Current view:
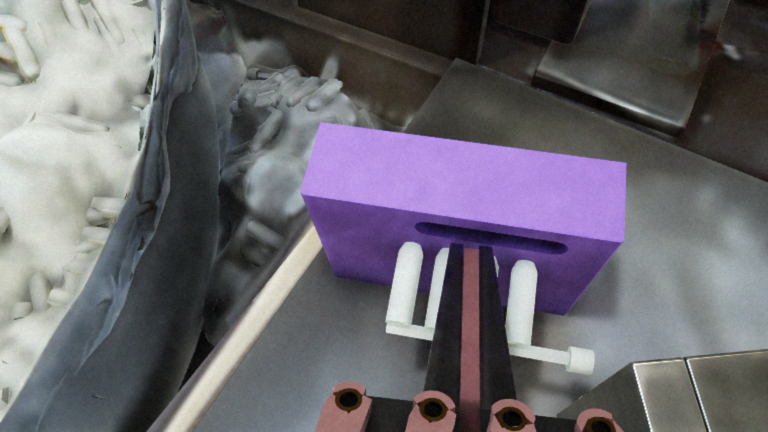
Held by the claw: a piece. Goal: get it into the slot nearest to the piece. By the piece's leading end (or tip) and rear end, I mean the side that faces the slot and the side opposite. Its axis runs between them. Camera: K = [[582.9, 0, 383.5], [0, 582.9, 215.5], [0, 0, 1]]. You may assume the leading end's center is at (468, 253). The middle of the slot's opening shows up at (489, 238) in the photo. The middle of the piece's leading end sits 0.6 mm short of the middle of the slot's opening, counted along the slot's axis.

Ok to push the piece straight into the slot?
Not yet. Swing the piece's rear end 3° to the near side, pivoting on its leading end. Move the piece 0.6 cm right and 1.4 cm to the near side. Then guide it straight in.
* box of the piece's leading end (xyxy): [401, 239, 538, 267]
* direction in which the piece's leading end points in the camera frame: [0.19, -0.91, 0.36]
